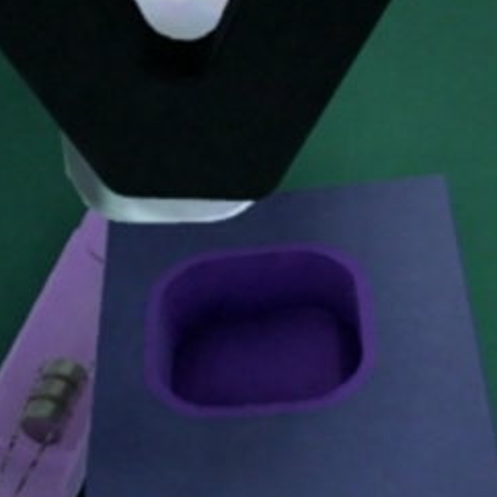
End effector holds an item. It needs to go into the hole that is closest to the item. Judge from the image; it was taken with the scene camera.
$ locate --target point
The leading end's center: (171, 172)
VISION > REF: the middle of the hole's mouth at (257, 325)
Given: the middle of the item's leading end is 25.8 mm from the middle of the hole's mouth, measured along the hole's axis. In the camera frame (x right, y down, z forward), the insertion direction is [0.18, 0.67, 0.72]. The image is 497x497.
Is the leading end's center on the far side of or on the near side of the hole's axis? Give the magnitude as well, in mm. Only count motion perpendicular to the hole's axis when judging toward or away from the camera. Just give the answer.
1.9 mm to the near side

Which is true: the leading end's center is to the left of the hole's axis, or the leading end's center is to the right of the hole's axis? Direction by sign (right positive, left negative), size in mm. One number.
-6.0

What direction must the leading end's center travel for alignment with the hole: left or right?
right
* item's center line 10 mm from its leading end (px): (167, 87)
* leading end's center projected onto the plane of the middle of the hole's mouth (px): (207, 346)
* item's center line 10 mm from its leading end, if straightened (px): (154, 89)
